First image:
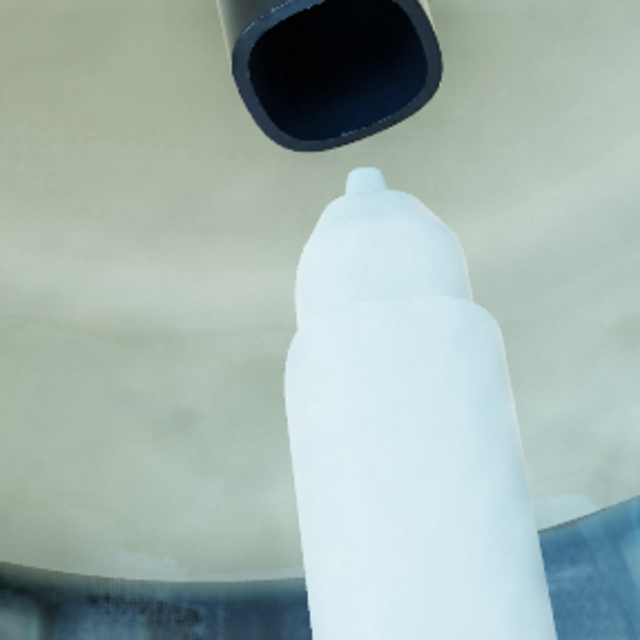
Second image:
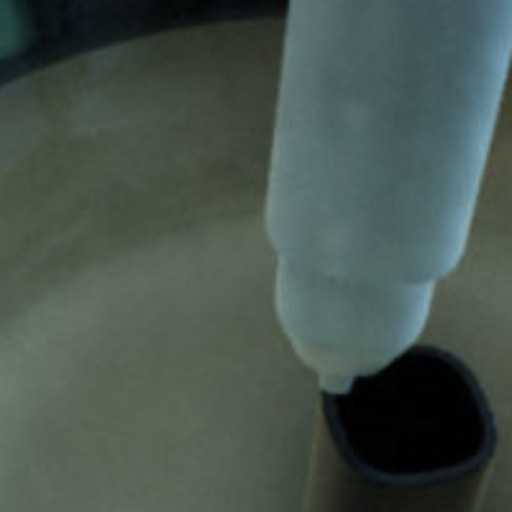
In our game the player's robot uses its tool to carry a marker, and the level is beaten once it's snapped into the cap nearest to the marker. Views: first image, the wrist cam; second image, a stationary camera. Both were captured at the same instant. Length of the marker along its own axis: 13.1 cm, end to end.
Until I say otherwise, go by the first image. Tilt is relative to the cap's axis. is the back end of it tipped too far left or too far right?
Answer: left
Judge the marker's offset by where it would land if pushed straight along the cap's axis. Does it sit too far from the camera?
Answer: Yes.
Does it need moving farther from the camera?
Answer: No.
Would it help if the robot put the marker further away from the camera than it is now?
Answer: No
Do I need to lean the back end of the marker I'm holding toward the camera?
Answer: No.
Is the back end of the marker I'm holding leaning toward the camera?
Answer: Yes.
